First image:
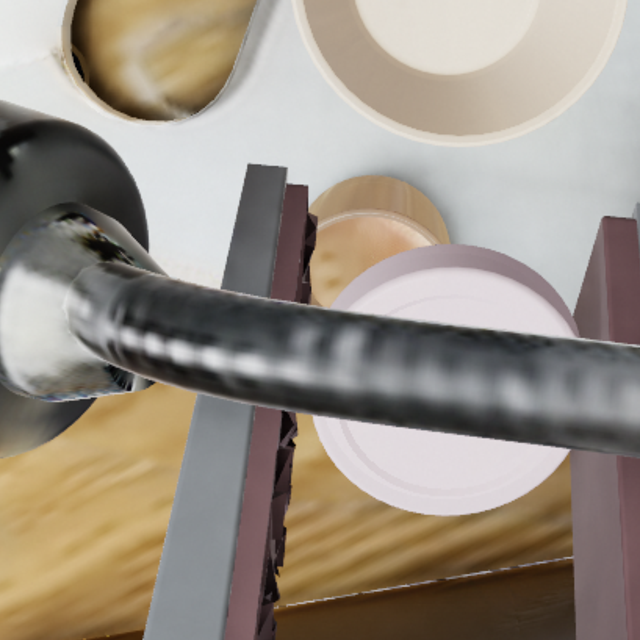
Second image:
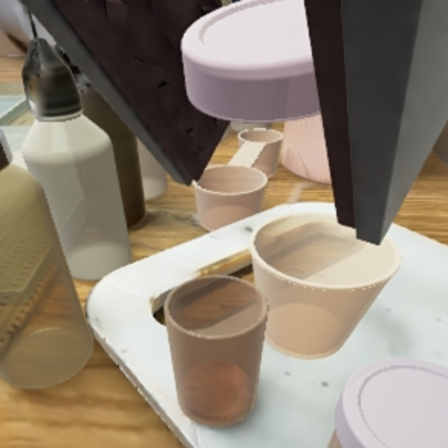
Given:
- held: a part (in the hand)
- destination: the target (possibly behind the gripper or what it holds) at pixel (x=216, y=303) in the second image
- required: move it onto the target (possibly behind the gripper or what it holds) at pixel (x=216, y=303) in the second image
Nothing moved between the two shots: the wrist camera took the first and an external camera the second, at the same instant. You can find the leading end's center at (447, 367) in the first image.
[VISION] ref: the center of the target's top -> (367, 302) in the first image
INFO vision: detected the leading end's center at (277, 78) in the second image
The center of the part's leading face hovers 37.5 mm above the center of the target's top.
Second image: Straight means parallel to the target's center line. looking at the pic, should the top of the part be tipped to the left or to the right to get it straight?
right

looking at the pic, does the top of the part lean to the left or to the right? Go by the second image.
left

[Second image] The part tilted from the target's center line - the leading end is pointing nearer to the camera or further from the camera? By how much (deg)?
Further, 10°

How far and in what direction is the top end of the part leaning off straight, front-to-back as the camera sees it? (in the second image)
10° toward the camera

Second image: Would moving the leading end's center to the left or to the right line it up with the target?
Left

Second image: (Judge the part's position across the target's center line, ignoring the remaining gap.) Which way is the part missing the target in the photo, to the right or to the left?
It's missing it to the right.

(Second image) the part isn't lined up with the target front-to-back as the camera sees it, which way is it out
forward, toward the camera

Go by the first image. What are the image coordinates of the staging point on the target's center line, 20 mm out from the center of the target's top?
(364, 347)

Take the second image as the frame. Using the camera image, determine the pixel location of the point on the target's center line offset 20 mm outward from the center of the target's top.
(216, 207)

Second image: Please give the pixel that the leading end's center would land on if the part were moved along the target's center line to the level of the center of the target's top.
(255, 307)

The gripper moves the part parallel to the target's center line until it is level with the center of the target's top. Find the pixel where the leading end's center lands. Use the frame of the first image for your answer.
(434, 278)
